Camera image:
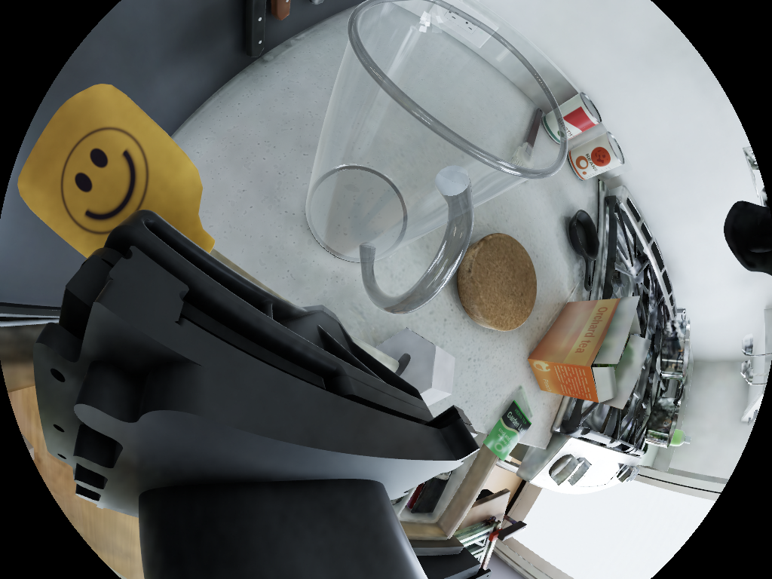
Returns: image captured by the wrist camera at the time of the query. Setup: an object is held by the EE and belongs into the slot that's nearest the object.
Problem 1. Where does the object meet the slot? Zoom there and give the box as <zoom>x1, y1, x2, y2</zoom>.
<zoom>370, 310, 470, 410</zoom>
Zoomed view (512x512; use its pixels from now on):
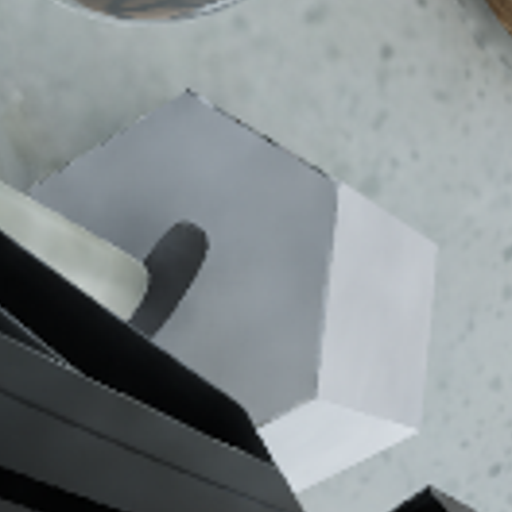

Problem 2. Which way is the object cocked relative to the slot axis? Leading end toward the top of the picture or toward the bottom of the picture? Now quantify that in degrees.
Down, 4 degrees

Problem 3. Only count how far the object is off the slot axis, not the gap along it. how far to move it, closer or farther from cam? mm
farther, 1.4 mm

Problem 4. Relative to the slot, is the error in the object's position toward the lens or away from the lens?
Toward the lens

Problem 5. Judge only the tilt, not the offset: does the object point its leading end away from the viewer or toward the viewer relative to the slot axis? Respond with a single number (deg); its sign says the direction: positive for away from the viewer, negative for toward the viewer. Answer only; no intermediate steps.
1
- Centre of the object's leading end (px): x=114, y=317
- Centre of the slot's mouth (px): x=159, y=284
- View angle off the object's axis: 33 degrees
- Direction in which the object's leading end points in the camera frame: [0.50, 0.49, 0.71]
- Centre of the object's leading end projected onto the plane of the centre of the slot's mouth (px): x=149, y=330
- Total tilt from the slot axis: 4 degrees
